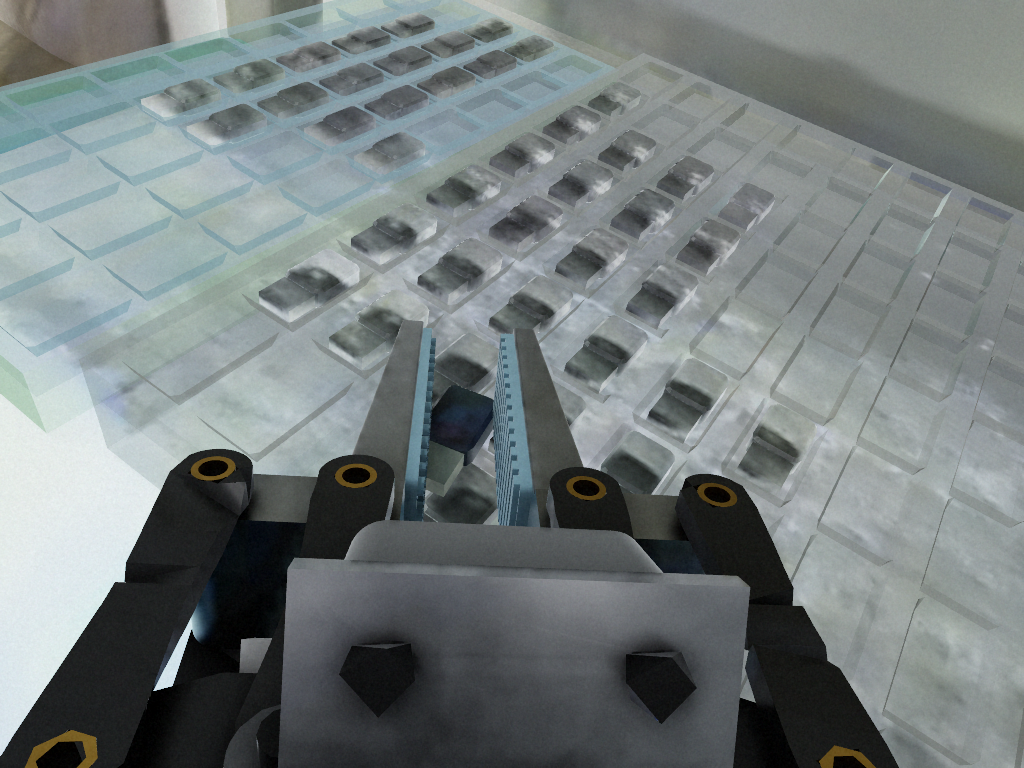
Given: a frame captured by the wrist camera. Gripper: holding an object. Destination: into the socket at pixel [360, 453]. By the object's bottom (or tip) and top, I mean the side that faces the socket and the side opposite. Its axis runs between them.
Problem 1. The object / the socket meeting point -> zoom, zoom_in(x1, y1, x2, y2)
zoom_in(190, 170, 660, 640)
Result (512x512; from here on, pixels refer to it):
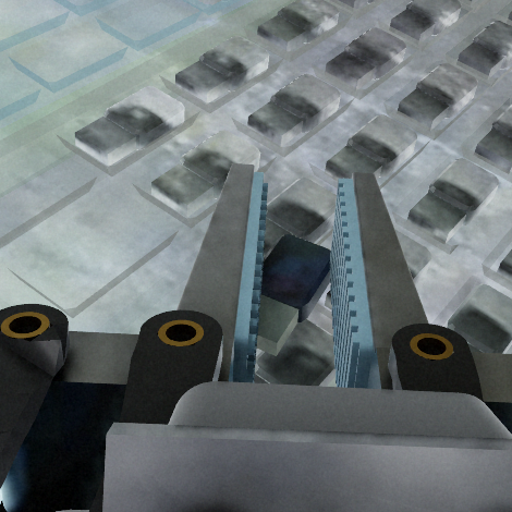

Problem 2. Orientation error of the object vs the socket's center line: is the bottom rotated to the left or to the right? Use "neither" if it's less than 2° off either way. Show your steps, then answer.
Bottom at [281, 303]
10 mm back along its center line: [283, 272]
If it were straight, that would be at [286, 272]
The difference has a component of 3.0 px to the left
At about 4.73 px/mm, that's 3.0 / 4.73 = 0.6 mm
Its top leans asin(0.6 / 10) = 3° that way, so its bottom points to the right
Answer: Right

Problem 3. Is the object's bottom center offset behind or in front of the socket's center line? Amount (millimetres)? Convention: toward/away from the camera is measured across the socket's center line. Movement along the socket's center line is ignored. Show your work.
Bottom at [281, 303], socket at [185, 308]
Gap along the axis ≈ 5.5 mm
Pushed straight in, it lands at [278, 318]
Its miss has a component of 2.2 px toward the viewer
Scale that way ≈ 3.5 px/mm
Offset = 2.2 / 3.5 = 0.6 mm
Answer: In front, 0.6 mm

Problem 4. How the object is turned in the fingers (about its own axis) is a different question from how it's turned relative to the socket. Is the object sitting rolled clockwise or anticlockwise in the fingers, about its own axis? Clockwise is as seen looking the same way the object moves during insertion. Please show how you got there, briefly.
Across its bottom, its midline runs from [252, 291] to [311, 314]
Square in the fingers, that would run from [248, 301] to [314, 304]
So it's rolled about 25° clockwise
Answer: Clockwise

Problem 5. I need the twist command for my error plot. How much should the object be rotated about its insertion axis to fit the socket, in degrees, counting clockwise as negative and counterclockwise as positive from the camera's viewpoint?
-11°

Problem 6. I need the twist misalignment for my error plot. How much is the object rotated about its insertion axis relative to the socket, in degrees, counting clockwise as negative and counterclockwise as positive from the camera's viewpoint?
11°

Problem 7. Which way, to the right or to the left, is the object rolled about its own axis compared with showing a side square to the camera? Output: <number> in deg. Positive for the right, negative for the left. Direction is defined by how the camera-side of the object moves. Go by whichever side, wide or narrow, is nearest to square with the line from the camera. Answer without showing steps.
-24
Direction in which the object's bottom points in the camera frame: [-0.10, 0.71, 0.69]
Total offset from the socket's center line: 20.9 mm
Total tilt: 4°
